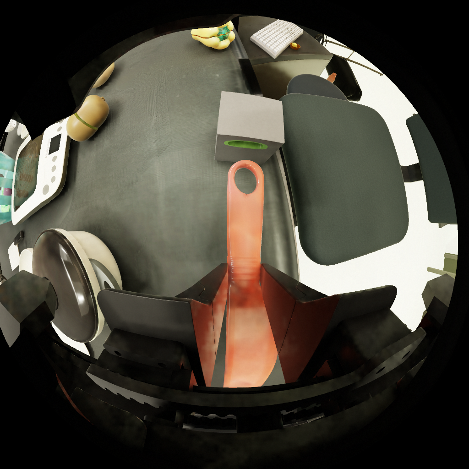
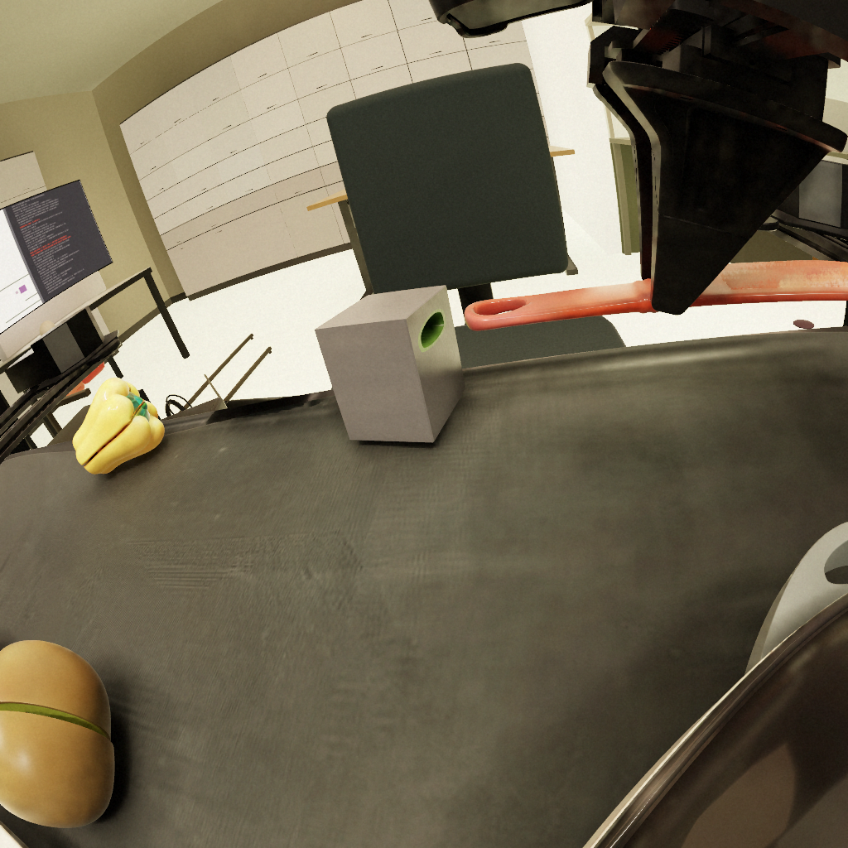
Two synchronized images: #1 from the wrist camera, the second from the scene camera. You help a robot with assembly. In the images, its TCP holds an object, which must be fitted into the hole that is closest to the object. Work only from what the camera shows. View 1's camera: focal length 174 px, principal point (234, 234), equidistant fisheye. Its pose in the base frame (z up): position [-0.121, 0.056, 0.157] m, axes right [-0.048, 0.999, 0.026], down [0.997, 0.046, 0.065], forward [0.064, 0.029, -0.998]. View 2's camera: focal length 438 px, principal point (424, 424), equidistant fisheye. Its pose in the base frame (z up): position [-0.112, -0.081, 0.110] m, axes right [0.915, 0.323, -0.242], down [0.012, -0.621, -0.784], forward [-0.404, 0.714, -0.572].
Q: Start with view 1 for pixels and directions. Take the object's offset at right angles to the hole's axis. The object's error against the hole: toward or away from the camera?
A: Toward
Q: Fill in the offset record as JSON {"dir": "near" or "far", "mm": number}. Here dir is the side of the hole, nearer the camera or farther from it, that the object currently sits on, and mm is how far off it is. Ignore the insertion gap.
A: {"dir": "near", "mm": 3.8}
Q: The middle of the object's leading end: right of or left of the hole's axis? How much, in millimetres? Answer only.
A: 0.3 mm right
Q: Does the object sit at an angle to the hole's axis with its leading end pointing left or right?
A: left
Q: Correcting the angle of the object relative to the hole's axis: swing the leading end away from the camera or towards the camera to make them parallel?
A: towards
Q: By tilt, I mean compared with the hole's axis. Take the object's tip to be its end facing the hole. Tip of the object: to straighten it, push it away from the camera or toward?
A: Toward
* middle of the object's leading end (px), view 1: (246, 161)
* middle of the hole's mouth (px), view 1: (246, 144)
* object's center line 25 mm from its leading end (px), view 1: (246, 196)
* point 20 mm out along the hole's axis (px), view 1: (245, 170)
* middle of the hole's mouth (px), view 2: (432, 328)
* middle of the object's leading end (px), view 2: (465, 317)
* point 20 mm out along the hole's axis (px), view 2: (481, 325)
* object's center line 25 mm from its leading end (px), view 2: (530, 307)
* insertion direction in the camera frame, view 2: [-0.91, -0.01, 0.40]
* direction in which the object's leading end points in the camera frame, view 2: [-0.91, 0.08, 0.41]
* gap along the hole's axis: 14.6 mm
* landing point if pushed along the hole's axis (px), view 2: (430, 320)
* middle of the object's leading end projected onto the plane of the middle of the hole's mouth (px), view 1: (246, 142)
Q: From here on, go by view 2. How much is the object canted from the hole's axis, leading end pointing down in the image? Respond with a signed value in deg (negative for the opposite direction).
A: 5
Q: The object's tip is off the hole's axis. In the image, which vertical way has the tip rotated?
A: Down
